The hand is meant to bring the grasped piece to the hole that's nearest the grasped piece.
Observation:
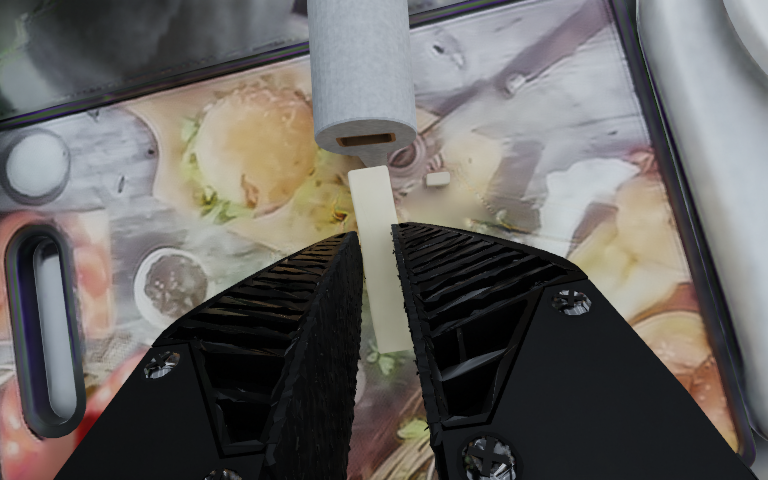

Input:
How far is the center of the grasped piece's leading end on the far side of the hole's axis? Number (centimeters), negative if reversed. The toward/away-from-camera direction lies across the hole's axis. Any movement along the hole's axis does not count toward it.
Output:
-0.2
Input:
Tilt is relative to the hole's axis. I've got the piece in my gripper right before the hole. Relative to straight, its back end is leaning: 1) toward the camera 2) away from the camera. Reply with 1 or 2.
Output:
2
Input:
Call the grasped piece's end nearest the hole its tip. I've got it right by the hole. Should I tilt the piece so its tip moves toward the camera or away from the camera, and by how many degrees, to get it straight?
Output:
Tip away from the camera, 2°
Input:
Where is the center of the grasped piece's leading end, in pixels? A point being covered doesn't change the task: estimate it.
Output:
[367, 168]
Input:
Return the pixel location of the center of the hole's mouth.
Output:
[366, 140]
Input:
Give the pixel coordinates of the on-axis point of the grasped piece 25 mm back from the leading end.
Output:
[382, 254]
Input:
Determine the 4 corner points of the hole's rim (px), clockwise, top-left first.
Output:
[339, 138], [390, 133], [392, 141], [344, 146]
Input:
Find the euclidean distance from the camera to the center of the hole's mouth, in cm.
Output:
10.8 cm
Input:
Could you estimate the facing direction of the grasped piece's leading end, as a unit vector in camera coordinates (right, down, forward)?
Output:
[-0.17, -0.99, 0.04]
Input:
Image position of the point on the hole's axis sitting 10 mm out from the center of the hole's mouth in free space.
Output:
[368, 173]
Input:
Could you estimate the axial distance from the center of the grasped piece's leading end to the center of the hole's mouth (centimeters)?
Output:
0.9
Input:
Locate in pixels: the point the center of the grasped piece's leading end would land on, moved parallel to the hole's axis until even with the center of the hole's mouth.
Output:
[365, 137]
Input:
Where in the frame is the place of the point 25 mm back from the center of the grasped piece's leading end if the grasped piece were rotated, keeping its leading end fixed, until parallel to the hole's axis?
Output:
[373, 255]
